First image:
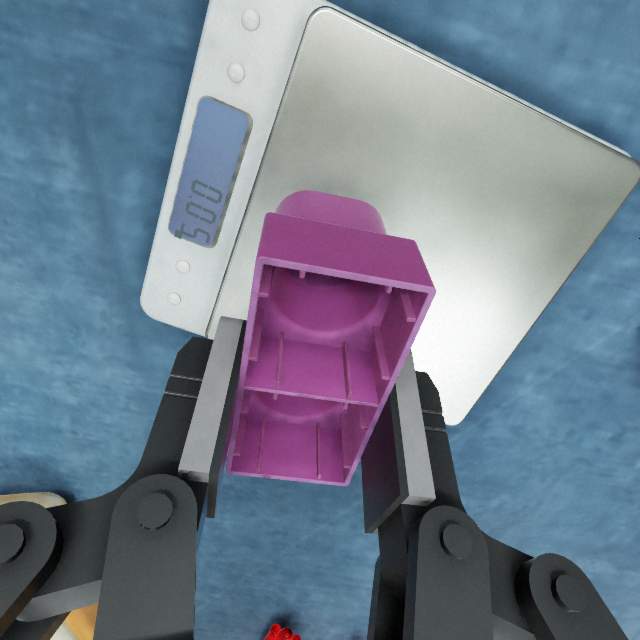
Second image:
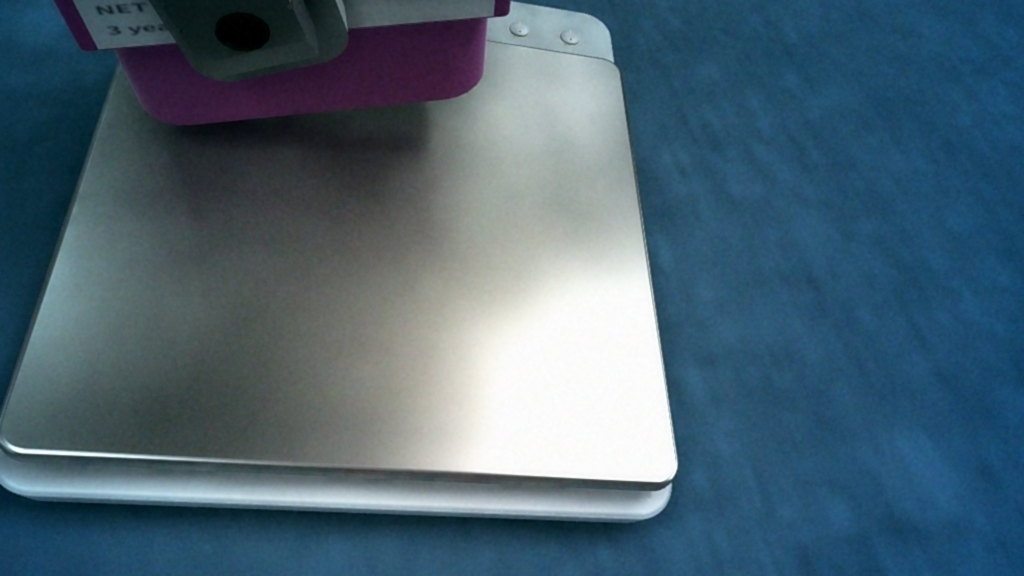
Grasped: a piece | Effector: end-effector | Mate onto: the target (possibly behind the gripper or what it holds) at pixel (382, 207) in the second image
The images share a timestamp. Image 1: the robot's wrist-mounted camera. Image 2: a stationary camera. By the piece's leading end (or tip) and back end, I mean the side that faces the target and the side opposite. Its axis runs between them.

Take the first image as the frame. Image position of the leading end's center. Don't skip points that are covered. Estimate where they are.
(312, 295)

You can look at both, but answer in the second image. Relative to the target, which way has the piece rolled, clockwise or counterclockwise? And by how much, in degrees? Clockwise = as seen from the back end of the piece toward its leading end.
Counterclockwise, 10.1 degrees

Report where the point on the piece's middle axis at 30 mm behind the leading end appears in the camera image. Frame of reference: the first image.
(312, 371)

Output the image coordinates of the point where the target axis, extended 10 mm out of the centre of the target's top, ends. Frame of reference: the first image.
(408, 277)

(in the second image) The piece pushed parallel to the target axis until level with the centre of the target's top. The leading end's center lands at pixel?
(313, 101)

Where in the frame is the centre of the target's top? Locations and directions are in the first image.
(403, 264)

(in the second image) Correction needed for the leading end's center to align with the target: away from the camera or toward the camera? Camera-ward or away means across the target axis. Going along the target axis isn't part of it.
Toward

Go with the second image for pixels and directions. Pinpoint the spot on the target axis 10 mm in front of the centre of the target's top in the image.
(387, 170)

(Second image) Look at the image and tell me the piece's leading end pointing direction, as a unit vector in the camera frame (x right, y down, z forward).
[-0.08, 0.46, 0.88]

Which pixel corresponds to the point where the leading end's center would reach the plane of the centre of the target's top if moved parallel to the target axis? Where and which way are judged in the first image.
(313, 278)

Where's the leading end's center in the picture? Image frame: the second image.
(314, 52)

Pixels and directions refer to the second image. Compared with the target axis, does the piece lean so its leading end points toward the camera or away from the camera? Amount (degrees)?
Away, 4.7 degrees

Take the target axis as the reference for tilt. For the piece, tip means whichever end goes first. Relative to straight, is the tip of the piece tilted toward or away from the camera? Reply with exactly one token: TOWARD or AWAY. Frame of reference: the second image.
AWAY
